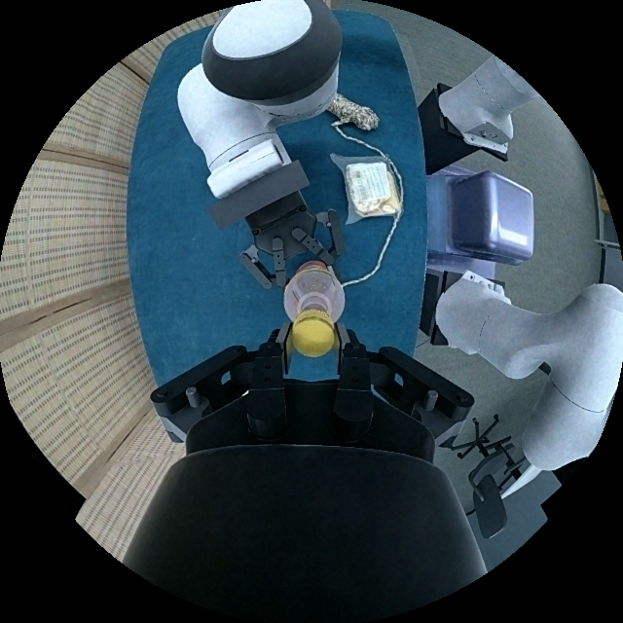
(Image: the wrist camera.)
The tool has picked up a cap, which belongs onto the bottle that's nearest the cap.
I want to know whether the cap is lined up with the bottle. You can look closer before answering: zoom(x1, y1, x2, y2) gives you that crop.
zoom(260, 270, 360, 370)
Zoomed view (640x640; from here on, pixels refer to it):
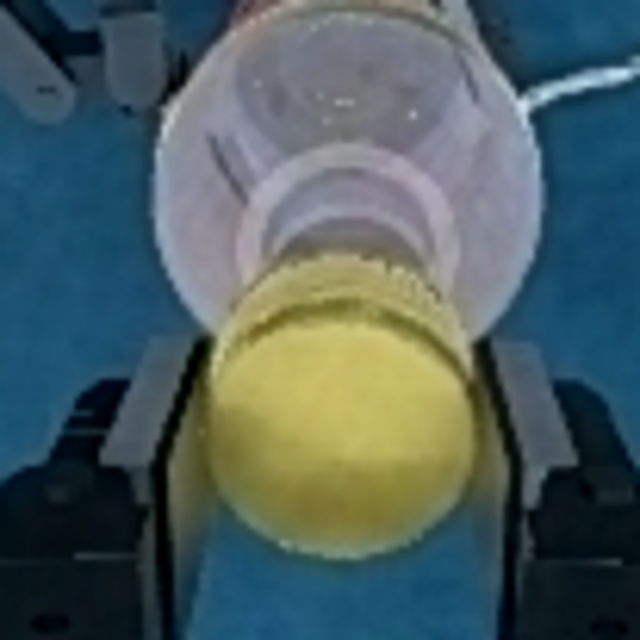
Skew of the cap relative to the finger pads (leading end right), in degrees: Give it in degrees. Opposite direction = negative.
0
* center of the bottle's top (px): (348, 295)
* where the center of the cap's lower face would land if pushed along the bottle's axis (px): (344, 311)
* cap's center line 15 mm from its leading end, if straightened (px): (340, 420)
